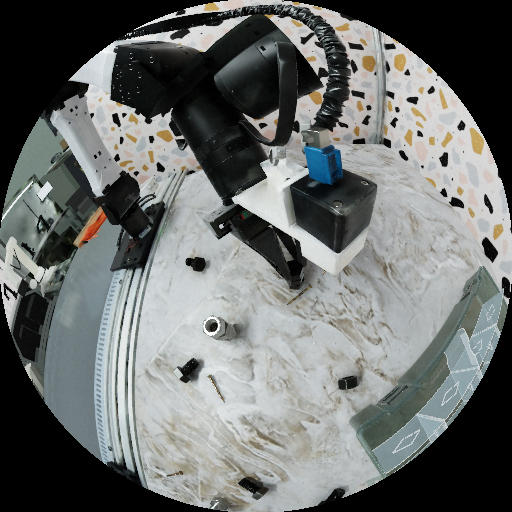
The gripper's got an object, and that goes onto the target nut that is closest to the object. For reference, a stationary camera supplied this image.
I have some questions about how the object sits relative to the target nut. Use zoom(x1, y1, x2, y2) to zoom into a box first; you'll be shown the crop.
zoom(260, 220, 360, 320)
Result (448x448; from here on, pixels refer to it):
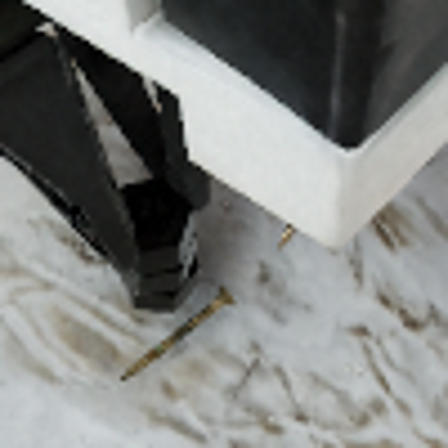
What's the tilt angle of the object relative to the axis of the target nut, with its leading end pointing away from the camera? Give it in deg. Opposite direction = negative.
-1
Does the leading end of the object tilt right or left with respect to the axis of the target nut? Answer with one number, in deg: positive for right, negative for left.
+2
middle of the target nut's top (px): [152, 240]
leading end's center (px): [150, 237]
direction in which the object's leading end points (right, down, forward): [0.25, 0.58, 0.78]
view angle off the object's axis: 30°
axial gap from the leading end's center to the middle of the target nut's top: 0.2 cm
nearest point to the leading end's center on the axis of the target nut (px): [152, 235]
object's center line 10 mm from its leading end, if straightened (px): [149, 218]
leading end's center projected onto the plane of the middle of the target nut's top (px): [151, 242]
